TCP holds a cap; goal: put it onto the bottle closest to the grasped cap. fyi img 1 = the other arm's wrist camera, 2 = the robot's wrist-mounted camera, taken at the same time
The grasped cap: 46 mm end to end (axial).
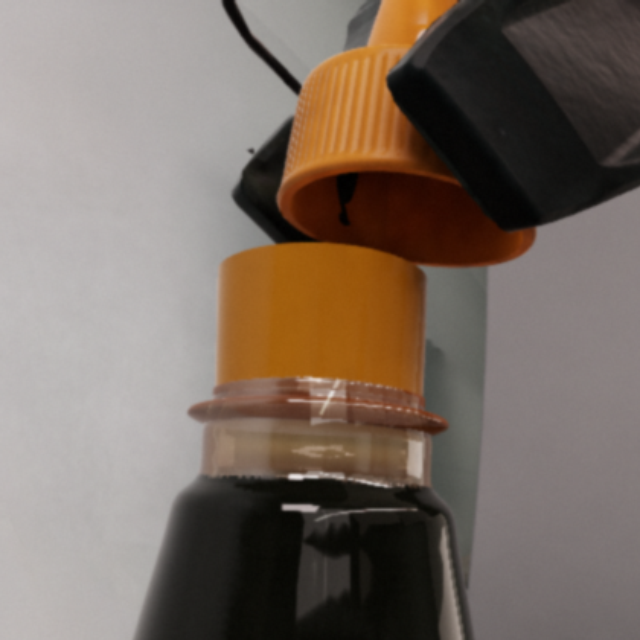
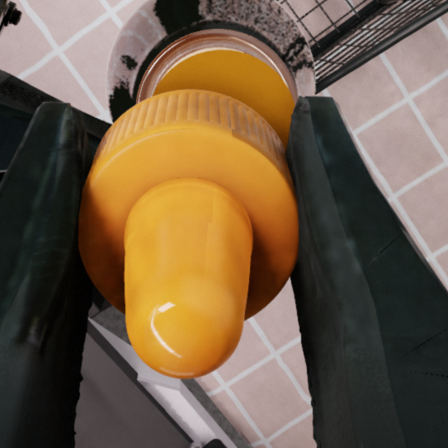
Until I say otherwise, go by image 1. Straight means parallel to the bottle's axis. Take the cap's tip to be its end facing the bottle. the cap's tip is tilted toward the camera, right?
yes
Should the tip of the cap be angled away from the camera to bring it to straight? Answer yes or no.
yes
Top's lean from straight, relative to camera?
2° away from the camera.
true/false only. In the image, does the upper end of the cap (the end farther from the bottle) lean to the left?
false
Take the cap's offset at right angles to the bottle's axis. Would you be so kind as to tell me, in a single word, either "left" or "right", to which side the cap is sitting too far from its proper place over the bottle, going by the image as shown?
right
